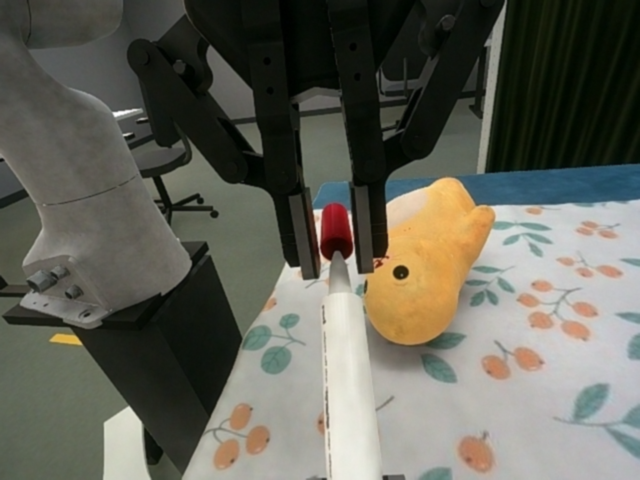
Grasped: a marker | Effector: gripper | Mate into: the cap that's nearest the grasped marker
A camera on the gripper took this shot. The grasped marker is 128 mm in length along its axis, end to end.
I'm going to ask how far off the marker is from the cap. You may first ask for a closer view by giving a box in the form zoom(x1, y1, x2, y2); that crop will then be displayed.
zoom(280, 200, 380, 300)
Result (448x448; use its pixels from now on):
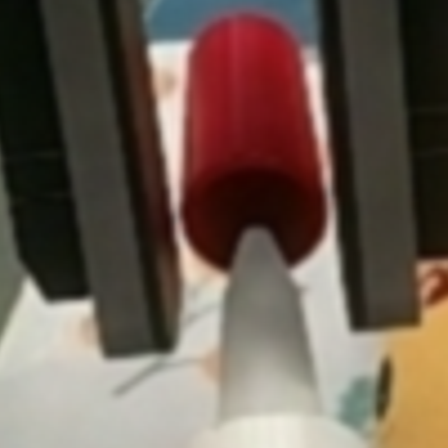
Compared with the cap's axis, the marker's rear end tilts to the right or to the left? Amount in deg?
right, 1 degree
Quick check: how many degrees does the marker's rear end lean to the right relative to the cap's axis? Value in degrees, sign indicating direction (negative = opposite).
1
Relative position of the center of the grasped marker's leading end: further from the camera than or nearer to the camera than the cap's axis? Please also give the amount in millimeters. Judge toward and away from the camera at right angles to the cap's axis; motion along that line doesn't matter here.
nearer, 0.5 mm
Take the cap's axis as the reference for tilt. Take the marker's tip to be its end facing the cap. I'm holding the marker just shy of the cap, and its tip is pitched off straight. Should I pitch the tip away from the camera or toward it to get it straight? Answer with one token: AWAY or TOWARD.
AWAY
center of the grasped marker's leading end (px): [256, 234]
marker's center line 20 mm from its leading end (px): [269, 401]
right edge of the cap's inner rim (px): [319, 218]
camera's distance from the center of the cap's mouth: 15.7 cm
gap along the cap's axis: 3.0 mm
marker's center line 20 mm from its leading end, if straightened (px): [263, 352]
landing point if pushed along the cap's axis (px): [255, 218]
